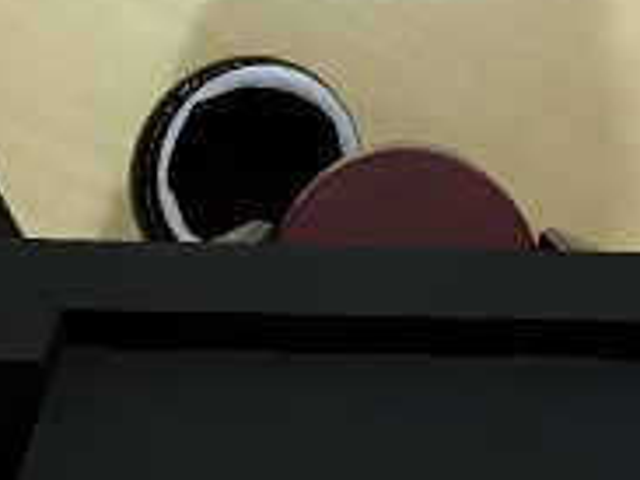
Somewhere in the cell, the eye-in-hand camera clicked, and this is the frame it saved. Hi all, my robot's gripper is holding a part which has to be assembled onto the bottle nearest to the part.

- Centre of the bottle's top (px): (262, 167)
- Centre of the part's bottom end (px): (404, 283)
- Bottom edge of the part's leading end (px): (403, 435)
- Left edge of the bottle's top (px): (157, 166)
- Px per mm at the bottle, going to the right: 5.6
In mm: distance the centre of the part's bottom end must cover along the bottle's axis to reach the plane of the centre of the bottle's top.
Can't tell exactly when looking along the axis: about 19 to 40 mm. A look from the side would help.
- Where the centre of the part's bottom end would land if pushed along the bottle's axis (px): (362, 272)
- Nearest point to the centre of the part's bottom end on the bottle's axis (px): (284, 158)
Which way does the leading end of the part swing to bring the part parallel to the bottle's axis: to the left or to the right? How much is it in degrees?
Hard to tell from this view: somewhere between 25° left and 8° right. I'd look again from closer, or from another side.
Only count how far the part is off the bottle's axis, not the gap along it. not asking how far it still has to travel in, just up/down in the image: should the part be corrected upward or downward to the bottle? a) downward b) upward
b
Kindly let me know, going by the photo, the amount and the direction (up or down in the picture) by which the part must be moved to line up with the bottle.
Up, 17.5 mm
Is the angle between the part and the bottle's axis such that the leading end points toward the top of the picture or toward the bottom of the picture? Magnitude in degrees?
Can't tell exactly from this view: probably between 15° up and 17° down. A closer look or another angle would help.
